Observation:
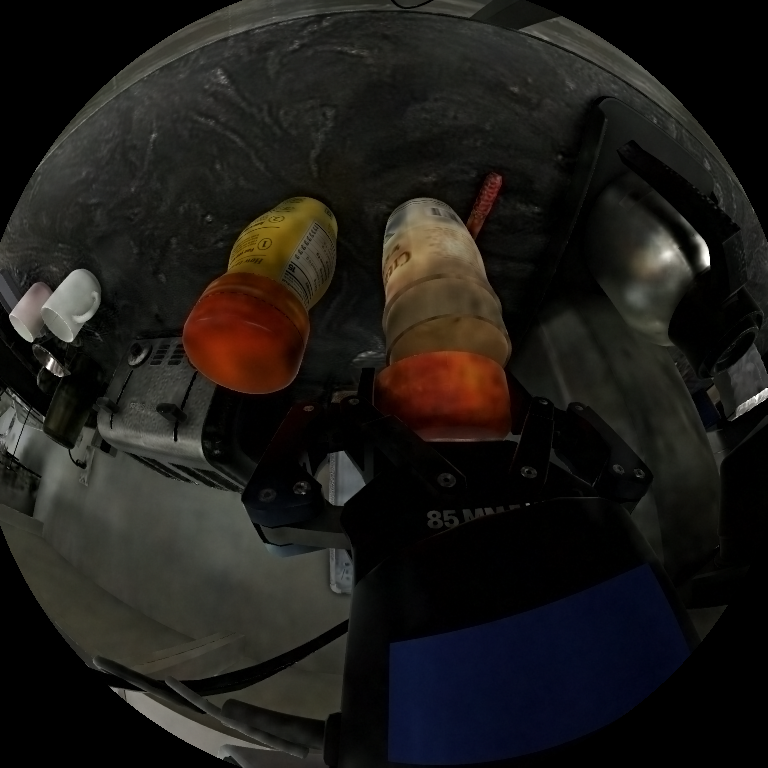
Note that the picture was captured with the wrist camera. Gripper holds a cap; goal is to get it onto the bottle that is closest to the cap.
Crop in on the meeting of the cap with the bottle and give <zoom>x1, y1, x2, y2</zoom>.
<zoom>350, 250, 570, 470</zoom>
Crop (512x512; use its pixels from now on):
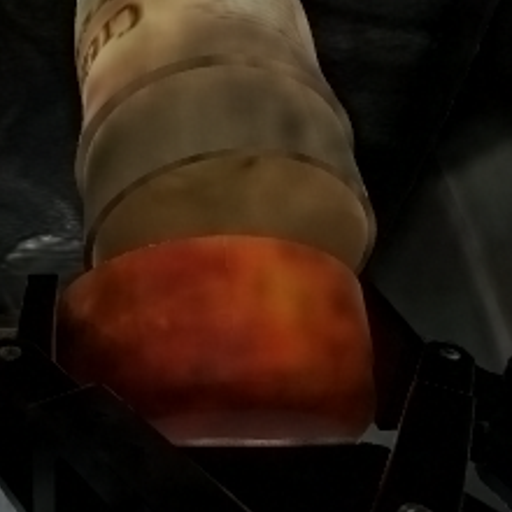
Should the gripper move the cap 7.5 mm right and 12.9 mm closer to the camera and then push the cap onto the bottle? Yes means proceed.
No. Tilt the cap's rear end 7° closer to the camera, pivoting on its leading end. Then make that move, and slide it straight on.
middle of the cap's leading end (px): (208, 319)
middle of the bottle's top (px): (232, 258)
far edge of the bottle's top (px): (239, 336)
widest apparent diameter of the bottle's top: 293 px
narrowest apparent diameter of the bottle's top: 185 px
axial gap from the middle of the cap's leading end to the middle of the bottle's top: 7.5 mm
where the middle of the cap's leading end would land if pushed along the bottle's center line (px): (205, 294)
